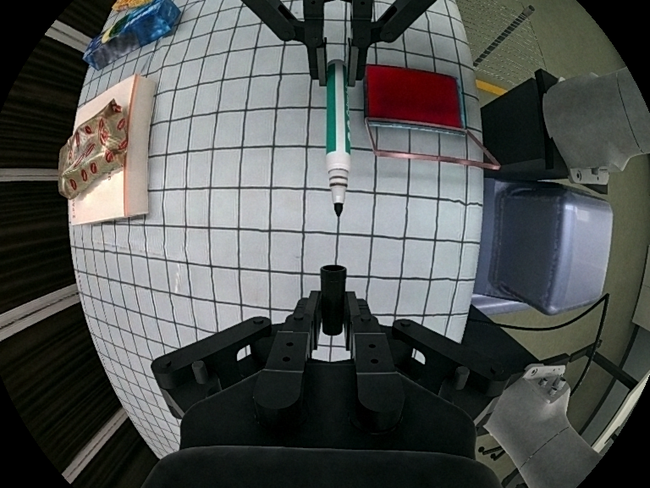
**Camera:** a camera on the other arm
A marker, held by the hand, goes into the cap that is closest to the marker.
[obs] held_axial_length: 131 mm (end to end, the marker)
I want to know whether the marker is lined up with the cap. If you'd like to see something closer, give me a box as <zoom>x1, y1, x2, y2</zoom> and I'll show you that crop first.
<zoom>270, 170, 410, 310</zoom>
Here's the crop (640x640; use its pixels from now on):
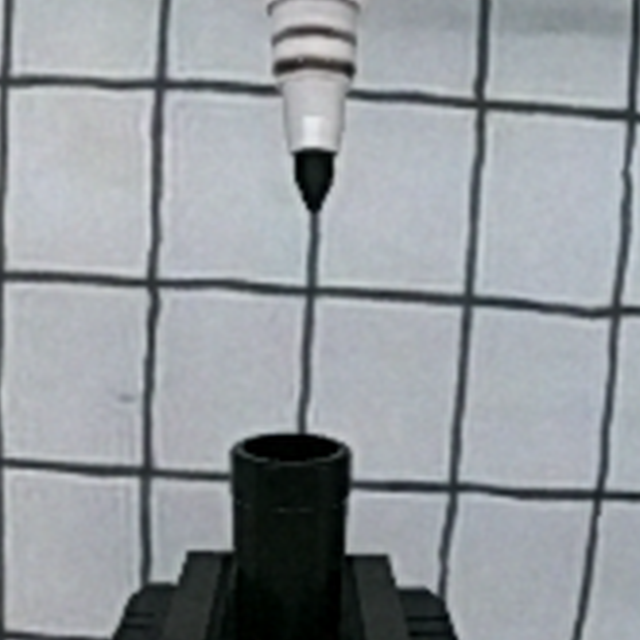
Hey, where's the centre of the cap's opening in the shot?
(290, 447)
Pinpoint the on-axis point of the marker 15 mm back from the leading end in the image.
(314, 105)
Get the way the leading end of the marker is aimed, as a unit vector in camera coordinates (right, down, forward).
[-0.01, 0.99, -0.11]
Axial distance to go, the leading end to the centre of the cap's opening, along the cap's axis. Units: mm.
30.3 mm
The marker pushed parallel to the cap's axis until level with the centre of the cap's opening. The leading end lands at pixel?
(311, 432)
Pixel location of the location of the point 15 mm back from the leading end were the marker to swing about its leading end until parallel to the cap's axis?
(315, 99)
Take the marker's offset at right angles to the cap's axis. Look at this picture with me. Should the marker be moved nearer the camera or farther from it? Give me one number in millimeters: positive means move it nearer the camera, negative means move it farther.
+7.9 mm
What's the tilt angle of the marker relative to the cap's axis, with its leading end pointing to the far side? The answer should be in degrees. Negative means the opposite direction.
-16
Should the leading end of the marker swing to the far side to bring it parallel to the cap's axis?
Yes
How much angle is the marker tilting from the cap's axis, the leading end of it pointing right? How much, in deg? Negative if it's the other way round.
0
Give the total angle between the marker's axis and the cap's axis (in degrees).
16°
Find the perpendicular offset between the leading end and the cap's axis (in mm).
8.3 mm
